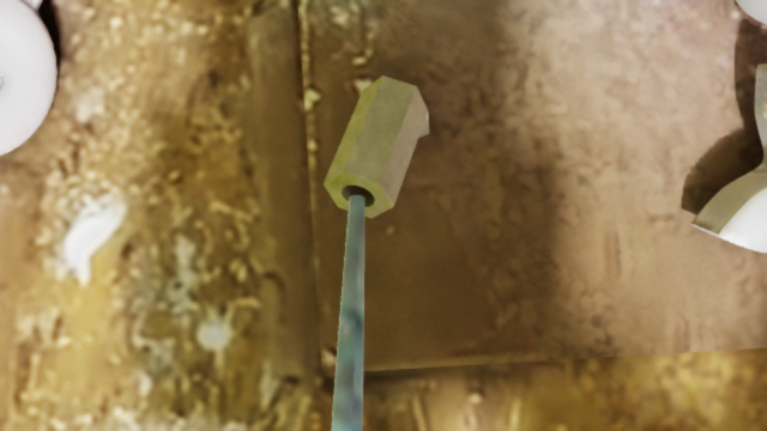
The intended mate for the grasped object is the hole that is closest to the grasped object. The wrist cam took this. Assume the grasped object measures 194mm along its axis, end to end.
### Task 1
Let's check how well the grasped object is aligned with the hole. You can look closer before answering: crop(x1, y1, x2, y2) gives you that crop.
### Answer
crop(240, 140, 430, 330)
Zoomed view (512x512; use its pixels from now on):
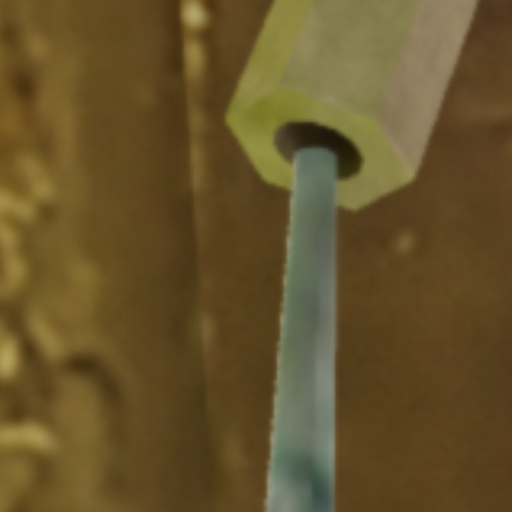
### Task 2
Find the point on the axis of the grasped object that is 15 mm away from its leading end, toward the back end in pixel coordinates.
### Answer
(308, 316)
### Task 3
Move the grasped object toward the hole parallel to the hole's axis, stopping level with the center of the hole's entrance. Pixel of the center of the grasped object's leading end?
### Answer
(323, 138)
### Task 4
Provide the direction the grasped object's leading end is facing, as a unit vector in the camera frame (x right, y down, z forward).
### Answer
[0.02, -0.87, 0.49]
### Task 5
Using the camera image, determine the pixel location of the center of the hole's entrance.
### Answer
(318, 151)
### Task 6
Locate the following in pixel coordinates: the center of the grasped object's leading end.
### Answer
(315, 157)
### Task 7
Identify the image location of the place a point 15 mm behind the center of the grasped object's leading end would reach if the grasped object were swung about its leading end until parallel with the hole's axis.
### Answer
(259, 301)
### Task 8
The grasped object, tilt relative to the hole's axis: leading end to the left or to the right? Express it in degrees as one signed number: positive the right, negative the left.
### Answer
-16.2
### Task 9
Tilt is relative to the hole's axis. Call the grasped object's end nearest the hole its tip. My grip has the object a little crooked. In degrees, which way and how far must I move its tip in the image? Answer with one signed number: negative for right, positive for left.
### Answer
-16.2°
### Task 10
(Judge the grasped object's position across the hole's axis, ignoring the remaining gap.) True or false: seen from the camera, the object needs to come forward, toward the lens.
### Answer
False
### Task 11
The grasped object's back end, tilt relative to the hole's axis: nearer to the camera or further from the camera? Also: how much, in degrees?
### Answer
1.3 deg further
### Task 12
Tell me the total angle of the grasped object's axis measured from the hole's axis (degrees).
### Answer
16.2
